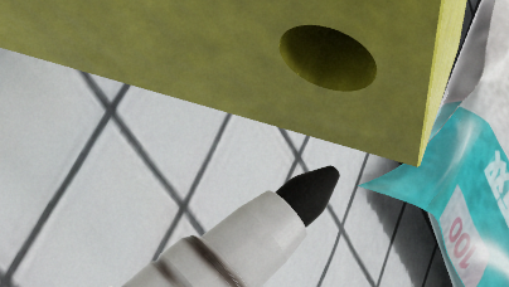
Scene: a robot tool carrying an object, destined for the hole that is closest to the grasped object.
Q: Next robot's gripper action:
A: Tilt the object's rear end 26° to the right and 11° toward the viewer, pivoting on its leading end. Shift the object 0.59 cm to the left and 0.37 cm toward the viewer. Then slide it straight in.

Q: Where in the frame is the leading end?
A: (336, 169)

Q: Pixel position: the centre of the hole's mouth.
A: (327, 59)

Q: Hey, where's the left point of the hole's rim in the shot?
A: (279, 41)

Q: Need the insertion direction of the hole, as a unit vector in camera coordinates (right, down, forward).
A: [0.41, -0.76, 0.51]

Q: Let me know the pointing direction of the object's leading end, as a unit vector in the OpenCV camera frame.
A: [0.76, -0.60, 0.23]

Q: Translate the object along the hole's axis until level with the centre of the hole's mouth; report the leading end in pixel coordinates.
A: (365, 92)

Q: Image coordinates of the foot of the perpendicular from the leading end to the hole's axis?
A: (294, 136)
